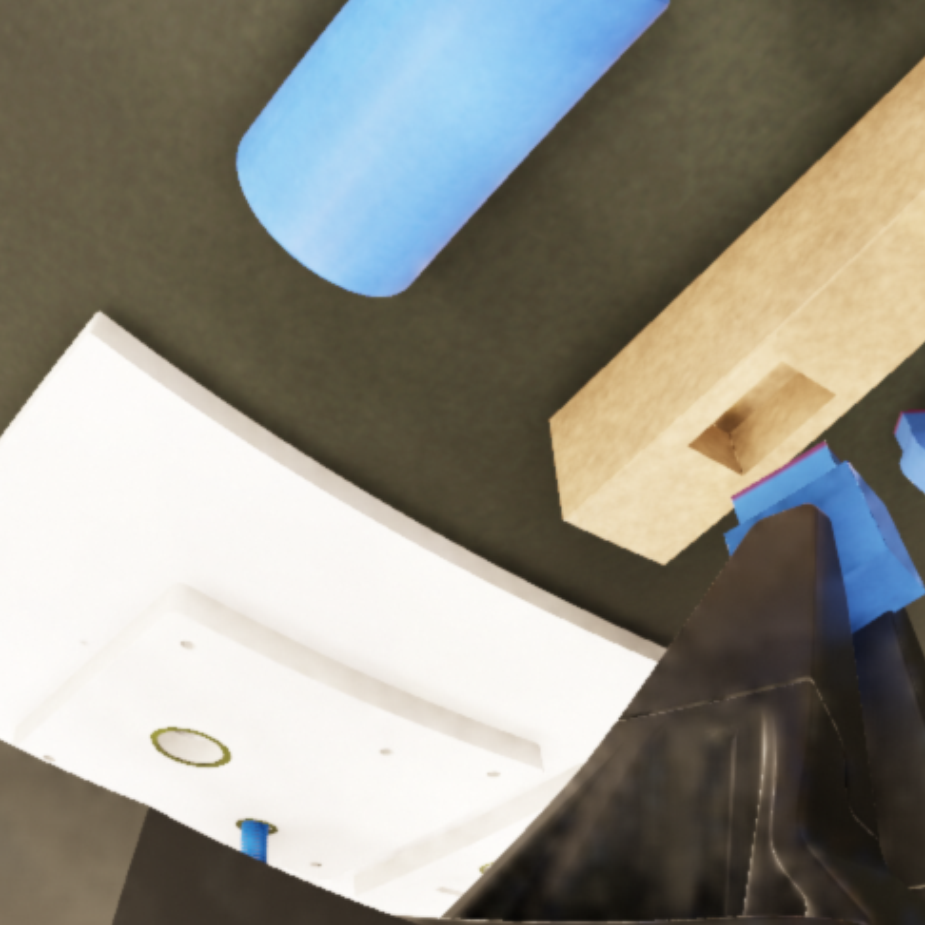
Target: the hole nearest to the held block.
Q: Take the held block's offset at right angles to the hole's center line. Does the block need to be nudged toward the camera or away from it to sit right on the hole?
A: Away from it
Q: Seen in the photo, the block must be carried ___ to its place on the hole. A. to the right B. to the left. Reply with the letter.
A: B
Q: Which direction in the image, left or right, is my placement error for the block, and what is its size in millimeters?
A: Right, 0.7 mm
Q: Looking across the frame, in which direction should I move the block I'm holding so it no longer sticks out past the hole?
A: To the left.
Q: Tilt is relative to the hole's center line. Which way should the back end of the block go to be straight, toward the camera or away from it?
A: Away from the camera, by 5°.
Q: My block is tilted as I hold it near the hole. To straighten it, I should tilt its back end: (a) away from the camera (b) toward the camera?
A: a
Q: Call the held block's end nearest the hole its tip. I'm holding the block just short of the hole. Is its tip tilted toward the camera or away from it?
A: Away from the camera.
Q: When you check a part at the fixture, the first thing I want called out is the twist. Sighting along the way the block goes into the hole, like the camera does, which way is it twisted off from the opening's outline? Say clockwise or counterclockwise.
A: clockwise
